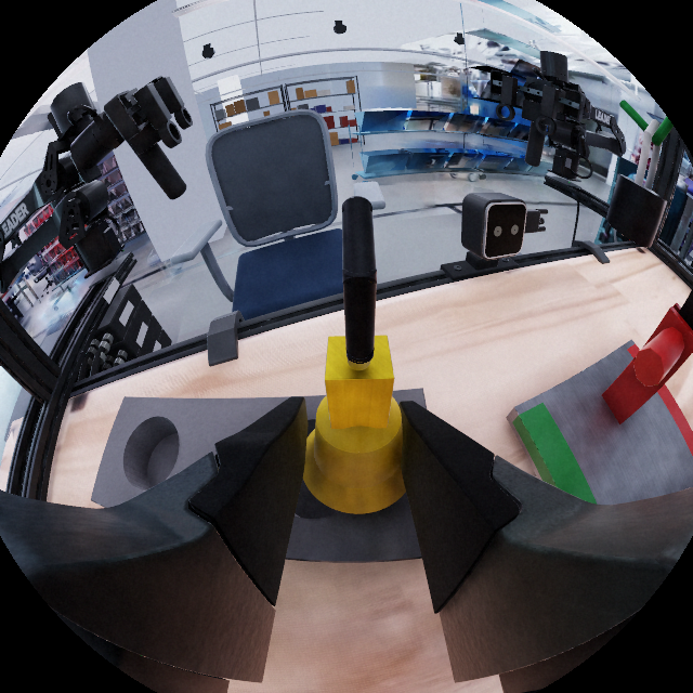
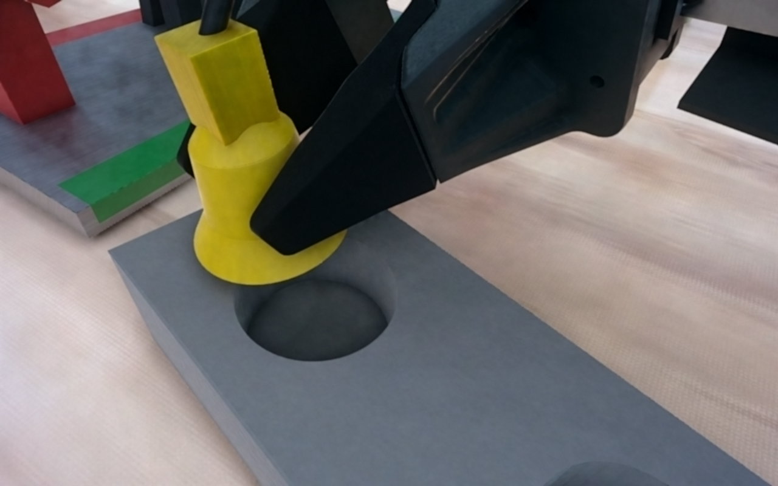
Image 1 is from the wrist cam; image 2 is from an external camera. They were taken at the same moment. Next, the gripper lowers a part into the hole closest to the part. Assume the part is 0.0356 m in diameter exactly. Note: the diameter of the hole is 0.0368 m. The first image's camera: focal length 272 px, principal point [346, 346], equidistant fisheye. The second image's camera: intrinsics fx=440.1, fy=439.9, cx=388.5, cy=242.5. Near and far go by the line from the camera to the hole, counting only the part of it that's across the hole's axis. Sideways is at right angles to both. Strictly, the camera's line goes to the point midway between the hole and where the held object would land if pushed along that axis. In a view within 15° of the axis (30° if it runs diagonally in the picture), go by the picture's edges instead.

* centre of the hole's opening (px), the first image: [312, 466]
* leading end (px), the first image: [358, 458]
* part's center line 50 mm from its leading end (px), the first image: [358, 324]
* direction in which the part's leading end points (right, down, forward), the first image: [0.03, 0.76, 0.65]
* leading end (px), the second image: [273, 223]
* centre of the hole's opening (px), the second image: [317, 289]
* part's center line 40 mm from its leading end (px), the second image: [211, 51]
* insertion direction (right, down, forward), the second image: [-0.09, 0.70, 0.71]
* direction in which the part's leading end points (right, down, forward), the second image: [0.06, 0.67, 0.74]
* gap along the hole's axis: 9 mm
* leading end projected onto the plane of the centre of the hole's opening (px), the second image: [276, 249]
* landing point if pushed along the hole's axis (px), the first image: [360, 466]

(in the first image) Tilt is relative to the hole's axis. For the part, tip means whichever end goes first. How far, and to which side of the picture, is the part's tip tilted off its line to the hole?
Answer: 8° to the left

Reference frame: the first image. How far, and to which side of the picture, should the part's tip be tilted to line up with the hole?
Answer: 8° to the right

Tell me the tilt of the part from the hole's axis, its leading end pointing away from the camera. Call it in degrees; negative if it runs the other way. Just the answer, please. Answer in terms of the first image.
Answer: -5

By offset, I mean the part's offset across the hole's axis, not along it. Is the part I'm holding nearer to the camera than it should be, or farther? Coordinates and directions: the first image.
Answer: It's nearer than it should be.

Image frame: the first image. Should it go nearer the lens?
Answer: No
